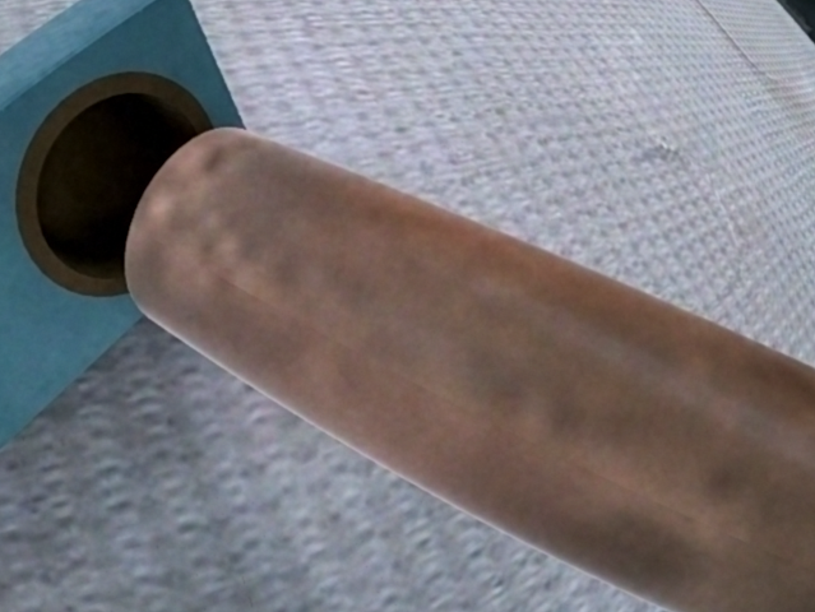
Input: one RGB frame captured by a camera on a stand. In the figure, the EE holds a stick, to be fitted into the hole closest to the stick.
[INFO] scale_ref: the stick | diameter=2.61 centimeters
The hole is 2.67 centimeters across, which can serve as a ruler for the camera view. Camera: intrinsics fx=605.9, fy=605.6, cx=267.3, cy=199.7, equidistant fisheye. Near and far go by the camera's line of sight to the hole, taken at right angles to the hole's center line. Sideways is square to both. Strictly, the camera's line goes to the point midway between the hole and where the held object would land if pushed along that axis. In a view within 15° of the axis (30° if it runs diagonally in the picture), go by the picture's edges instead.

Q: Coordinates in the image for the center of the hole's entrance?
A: [126, 189]
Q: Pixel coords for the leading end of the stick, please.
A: [202, 226]
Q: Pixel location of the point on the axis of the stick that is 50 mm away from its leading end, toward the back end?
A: [593, 421]
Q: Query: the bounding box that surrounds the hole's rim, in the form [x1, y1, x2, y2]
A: [36, 93, 204, 278]
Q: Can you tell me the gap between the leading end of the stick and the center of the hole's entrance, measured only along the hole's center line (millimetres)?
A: 13.6 mm
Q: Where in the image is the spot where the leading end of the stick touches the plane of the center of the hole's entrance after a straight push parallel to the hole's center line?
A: [146, 194]
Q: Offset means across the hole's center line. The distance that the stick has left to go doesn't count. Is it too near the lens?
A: No
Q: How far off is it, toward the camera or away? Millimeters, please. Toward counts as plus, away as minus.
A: -3.5 mm
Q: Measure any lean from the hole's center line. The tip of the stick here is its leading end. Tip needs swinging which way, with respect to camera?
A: Away from the camera.
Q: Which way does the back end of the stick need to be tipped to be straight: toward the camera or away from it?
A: The back end needs to be tipped toward the camera.
